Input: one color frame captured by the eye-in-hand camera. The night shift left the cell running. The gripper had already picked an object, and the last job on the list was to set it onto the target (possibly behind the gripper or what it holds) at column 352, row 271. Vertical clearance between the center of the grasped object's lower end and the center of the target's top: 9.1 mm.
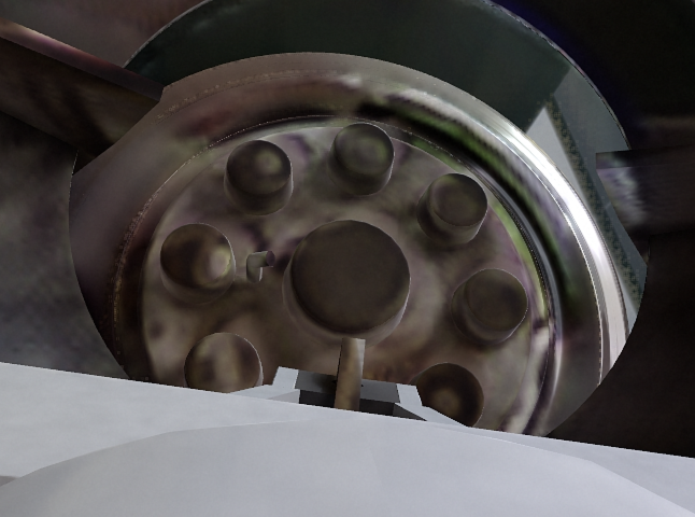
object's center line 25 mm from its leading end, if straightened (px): (376, 181)
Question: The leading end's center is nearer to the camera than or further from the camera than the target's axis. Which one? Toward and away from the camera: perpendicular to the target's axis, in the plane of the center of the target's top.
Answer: further
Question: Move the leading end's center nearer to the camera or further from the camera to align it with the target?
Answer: nearer
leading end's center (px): (363, 218)
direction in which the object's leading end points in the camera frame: [-0.09, 0.38, 0.92]
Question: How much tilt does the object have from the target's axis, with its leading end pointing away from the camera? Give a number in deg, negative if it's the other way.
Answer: 2
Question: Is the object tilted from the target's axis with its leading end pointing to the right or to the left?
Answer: right
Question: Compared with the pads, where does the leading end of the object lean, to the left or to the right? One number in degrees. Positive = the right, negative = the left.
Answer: 0
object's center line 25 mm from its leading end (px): (370, 182)
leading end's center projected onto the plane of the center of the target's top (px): (359, 230)
